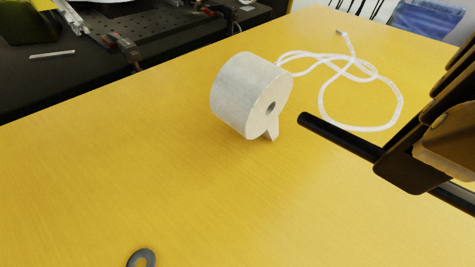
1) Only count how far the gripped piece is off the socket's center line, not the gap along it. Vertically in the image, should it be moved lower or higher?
Lower

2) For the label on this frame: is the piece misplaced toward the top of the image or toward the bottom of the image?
Top

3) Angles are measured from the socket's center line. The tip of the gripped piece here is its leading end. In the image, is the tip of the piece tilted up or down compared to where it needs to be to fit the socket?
down

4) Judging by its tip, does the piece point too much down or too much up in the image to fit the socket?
down

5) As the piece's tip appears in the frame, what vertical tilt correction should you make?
Tip tilted up

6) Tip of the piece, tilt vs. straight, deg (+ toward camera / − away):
-5°
